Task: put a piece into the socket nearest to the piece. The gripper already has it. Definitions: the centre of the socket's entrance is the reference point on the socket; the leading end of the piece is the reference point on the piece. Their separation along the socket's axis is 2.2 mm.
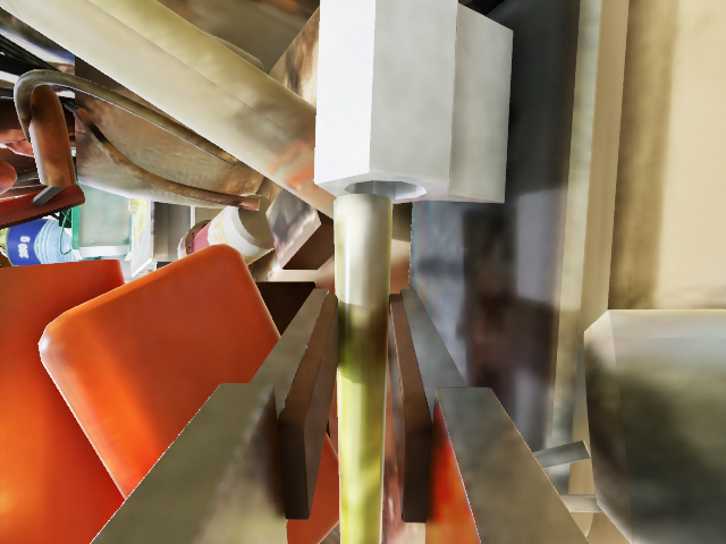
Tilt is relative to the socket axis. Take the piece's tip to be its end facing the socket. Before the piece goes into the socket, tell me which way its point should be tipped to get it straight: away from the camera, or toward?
Toward
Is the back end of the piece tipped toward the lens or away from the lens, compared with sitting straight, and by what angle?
Toward the lens, 3°
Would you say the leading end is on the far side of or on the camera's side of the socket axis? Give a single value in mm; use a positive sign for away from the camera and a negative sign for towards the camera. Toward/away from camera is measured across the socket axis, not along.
2.6
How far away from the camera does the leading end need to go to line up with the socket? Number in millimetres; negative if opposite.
-2.6
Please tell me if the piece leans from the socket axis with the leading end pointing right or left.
Left
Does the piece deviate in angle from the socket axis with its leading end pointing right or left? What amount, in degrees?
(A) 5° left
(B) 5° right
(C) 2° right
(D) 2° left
D
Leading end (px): [363, 201]
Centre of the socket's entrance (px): [385, 191]
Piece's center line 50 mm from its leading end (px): [361, 408]
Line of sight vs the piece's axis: 77°
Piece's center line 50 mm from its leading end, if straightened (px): [355, 404]
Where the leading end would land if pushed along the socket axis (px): [363, 192]
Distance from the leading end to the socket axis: 5.8 mm
